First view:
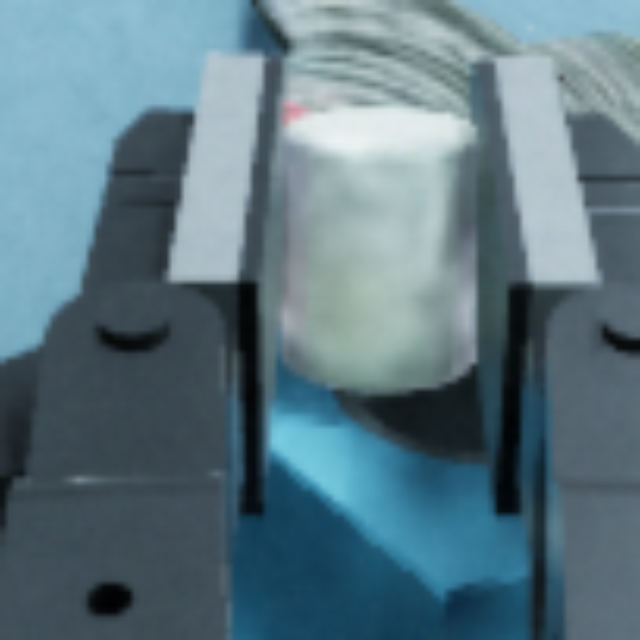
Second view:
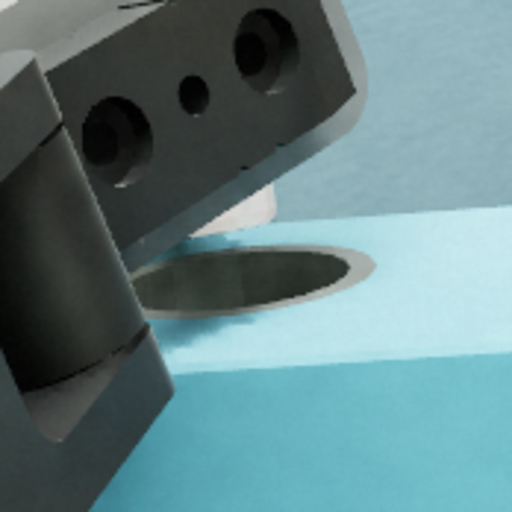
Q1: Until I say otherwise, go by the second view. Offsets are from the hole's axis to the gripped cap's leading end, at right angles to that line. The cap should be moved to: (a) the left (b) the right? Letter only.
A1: b
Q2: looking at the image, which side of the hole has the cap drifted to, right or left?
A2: left
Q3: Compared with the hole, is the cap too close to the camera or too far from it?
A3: Too far
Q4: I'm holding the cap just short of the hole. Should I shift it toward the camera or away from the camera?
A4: I should shift it toward the camera.
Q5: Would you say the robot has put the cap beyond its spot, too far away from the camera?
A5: Yes
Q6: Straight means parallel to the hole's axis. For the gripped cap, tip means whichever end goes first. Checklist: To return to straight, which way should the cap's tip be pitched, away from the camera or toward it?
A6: The tip should be pitched 10° away from the camera.
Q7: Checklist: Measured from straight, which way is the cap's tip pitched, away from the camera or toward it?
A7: The tip is pitched 10° toward the camera.
